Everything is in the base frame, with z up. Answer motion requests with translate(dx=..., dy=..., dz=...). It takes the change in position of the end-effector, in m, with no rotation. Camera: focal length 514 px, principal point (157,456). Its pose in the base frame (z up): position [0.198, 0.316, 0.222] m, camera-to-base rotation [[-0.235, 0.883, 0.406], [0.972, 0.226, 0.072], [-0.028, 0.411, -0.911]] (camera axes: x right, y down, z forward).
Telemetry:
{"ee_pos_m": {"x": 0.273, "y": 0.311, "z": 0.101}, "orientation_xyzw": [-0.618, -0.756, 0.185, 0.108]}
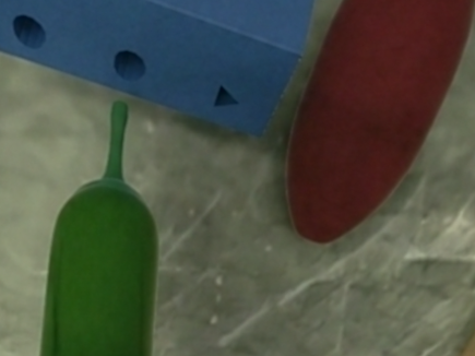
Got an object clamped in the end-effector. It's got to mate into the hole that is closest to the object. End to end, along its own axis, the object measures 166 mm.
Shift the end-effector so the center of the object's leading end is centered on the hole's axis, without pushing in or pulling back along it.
translate(dx=-0.002, dy=0.000, dz=0.003)
